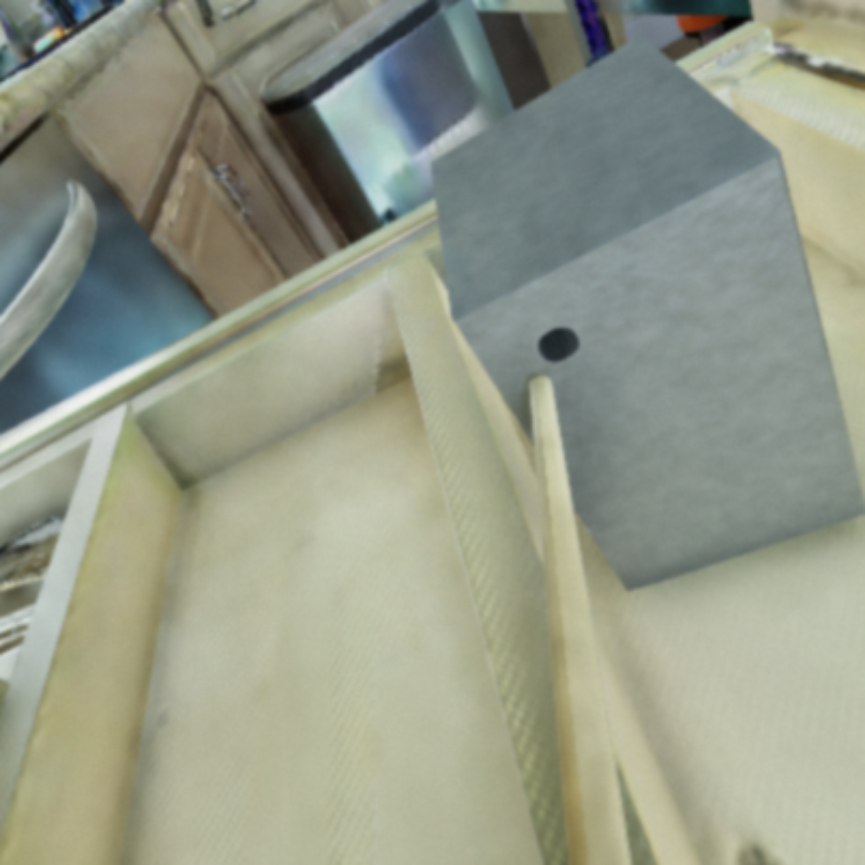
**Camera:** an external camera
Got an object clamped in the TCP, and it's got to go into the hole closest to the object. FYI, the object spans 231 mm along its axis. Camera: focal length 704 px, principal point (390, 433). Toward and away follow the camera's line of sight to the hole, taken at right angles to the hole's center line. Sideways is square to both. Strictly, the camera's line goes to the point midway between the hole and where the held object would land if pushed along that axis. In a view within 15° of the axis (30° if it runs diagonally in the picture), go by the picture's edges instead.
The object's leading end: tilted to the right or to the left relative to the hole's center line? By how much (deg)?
right, 7°
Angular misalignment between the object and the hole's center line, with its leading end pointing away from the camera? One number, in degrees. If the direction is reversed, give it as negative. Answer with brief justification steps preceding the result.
Leading end at (540, 383)
30 mm back along its center line: (566, 591)
If it were straight, that would be at (589, 558)
The difference has a component of 33.3 px further from the camera
At about 5.76 px/mm, that's 33.3 / 5.76 = 5.8 mm
Its rear end leans asin(5.8 / 30) = 11° that way, so its leading end points nearer to the camera
So: -11
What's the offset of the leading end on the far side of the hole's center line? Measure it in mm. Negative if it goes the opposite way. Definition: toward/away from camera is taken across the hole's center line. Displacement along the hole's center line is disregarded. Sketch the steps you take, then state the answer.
Leading end at (540, 383), hole at (558, 344)
Gap along the axis ≈ 1.5 mm
Pushed straight in, it lands at (538, 376)
Its miss has a component of 24.5 px further from the camera
Scale that way ≈ 5.94 px/mm
Offset = 24.5 / 5.94 = 4.1 mm
So: 4.1
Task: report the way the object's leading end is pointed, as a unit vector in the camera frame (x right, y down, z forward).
[0.03, -0.81, 0.59]
